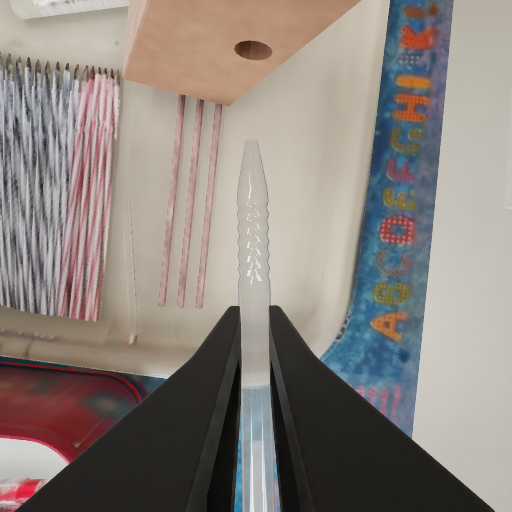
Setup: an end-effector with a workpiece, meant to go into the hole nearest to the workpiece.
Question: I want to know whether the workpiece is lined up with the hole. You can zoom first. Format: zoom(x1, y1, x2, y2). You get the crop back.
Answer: zoom(150, 0, 410, 260)
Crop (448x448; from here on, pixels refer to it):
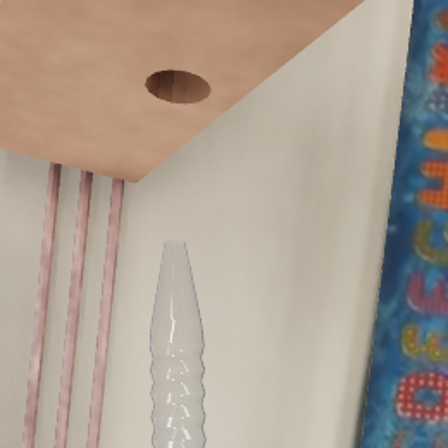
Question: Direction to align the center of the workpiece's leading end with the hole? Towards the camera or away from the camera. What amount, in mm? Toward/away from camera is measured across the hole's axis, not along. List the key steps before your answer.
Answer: Leading end at (174, 242), hole at (178, 87)
Gap along the axis ≈ 28.4 mm
Pushed straight in, it lands at (191, 77)
Its miss has a component of 11.9 px towards the camera
Scale that way ≈ 2.91 px/mm
Offset = 11.9 / 2.91 = 4.1 mm
Final answer: Away, 4.1 mm
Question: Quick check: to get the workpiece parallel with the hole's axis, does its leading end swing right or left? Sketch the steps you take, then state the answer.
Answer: Leading end at (174, 242)
30 mm back along its center line: (178, 416)
If it were straight, that would be at (158, 415)
The difference has a component of 20.3 px right
At about 5.81 px/mm, that's 20.3 / 5.81 = 3.5 mm
Its back end leans asin(3.5 / 30) = 7° that way, so its leading end points left
Final answer: Right
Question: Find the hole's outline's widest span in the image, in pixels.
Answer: 66 px
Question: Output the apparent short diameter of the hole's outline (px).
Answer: 33 px
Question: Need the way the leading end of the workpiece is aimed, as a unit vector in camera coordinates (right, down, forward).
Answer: [-0.02, -1.00, 0.00]
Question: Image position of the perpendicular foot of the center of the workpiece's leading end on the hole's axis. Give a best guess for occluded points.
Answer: (162, 247)
